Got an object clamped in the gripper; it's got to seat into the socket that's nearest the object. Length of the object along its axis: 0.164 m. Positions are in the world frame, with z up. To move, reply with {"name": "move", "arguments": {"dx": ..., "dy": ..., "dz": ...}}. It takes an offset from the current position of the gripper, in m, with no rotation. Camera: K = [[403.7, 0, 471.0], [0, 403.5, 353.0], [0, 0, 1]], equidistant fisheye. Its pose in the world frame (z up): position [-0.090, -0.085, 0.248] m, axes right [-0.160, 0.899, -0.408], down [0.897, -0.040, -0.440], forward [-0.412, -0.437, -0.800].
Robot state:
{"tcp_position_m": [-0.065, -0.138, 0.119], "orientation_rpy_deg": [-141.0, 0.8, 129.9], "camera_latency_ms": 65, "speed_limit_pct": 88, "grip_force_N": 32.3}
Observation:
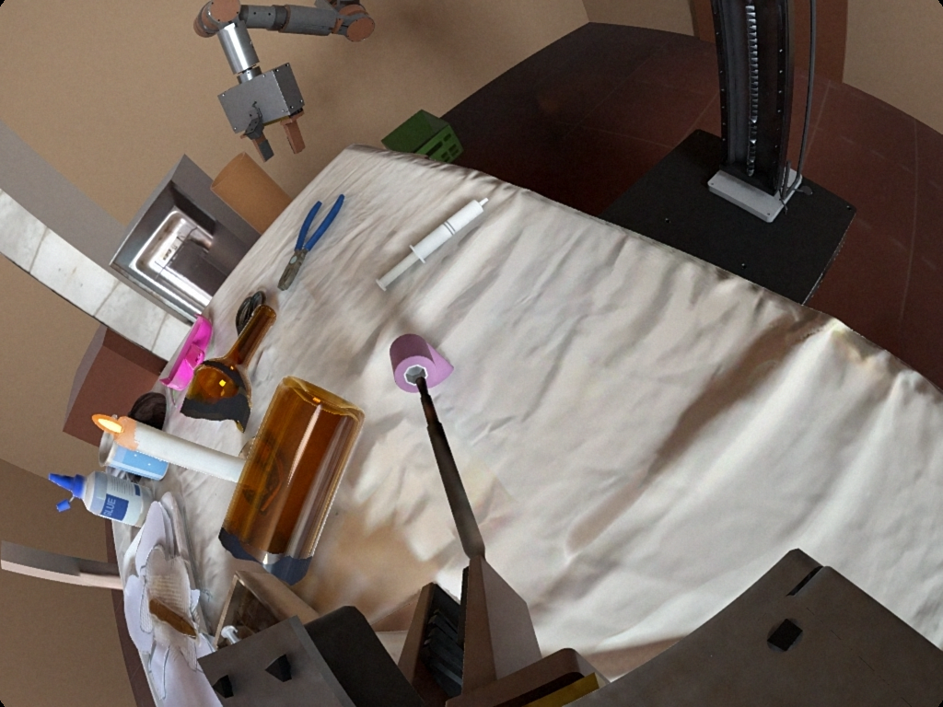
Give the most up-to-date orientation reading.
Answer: [-141.0, 0.8, 129.9]
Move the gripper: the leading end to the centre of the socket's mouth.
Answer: {"name": "move", "arguments": {"dx": -0.003, "dy": -0.003, "dz": 0.001}}
